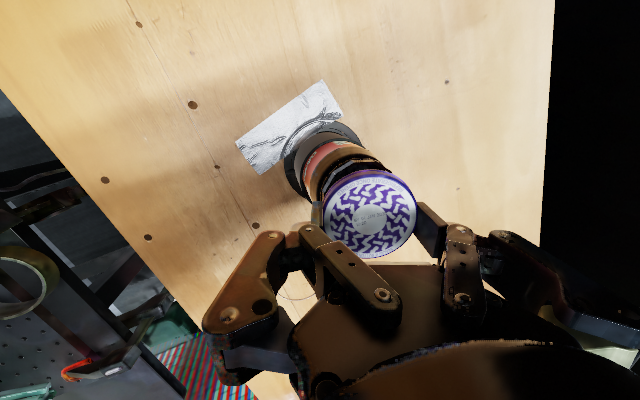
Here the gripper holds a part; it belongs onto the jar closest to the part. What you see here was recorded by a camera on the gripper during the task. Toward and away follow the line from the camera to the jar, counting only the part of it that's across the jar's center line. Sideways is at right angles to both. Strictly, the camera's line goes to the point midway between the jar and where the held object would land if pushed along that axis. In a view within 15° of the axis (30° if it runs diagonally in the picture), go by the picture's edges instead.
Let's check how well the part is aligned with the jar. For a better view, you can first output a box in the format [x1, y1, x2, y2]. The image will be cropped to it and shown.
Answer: [280, 110, 460, 290]
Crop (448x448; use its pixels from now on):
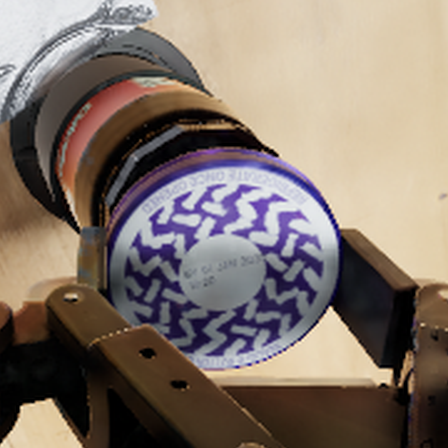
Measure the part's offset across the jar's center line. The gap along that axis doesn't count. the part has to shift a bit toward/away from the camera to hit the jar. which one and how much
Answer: toward, 3.8 mm
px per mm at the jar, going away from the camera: 2.9
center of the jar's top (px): [204, 225]
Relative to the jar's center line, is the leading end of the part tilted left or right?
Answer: right
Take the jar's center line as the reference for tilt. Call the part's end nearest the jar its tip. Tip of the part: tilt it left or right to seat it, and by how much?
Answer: Left by 11°
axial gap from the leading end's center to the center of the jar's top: 12.9 mm
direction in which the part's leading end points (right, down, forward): [0.01, -0.42, 0.91]
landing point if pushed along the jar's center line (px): [201, 242]
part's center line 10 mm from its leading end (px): [223, 277]
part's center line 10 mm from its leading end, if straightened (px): [230, 274]
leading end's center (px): [216, 259]
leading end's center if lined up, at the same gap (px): [220, 241]
